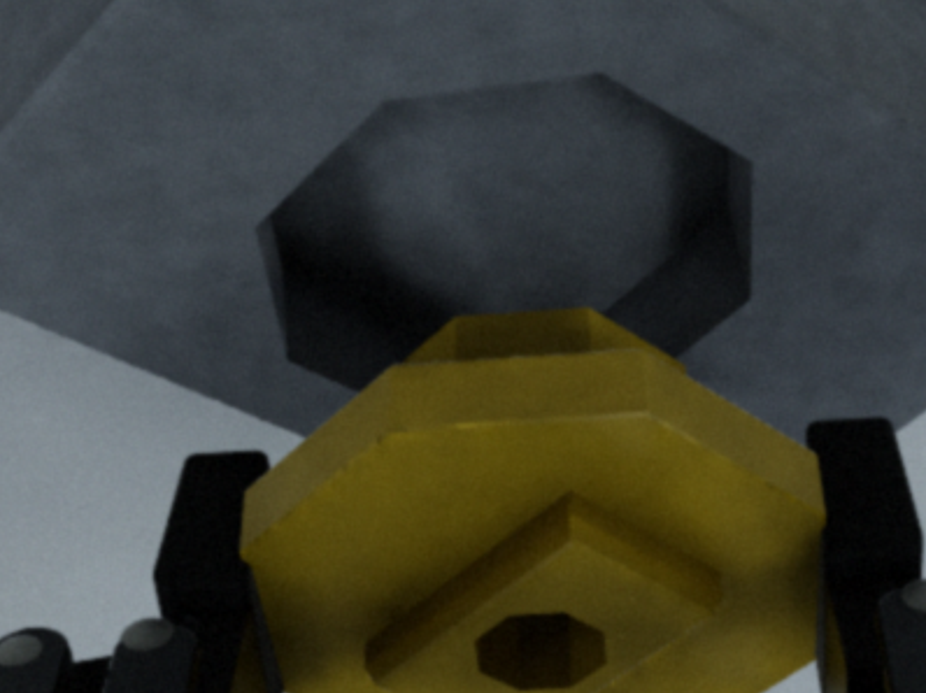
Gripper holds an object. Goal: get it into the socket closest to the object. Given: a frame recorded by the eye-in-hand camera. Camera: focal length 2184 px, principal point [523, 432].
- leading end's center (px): [533, 416]
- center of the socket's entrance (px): [512, 265]
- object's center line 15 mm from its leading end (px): [537, 544]
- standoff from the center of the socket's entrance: 17 mm
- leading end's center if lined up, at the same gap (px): [532, 399]
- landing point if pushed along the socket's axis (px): [513, 282]
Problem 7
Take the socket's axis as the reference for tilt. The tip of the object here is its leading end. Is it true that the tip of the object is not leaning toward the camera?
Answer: Yes
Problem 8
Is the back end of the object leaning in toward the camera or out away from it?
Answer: toward
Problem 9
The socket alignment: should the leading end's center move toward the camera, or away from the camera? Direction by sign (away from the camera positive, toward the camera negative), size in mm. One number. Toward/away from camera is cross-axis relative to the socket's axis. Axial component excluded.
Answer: -3
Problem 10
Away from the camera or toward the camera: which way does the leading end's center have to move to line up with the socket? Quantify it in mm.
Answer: 3 mm toward
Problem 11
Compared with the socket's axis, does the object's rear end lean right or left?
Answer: left
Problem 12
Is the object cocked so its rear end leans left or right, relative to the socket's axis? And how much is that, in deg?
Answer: 5.0° left
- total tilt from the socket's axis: 6.1°
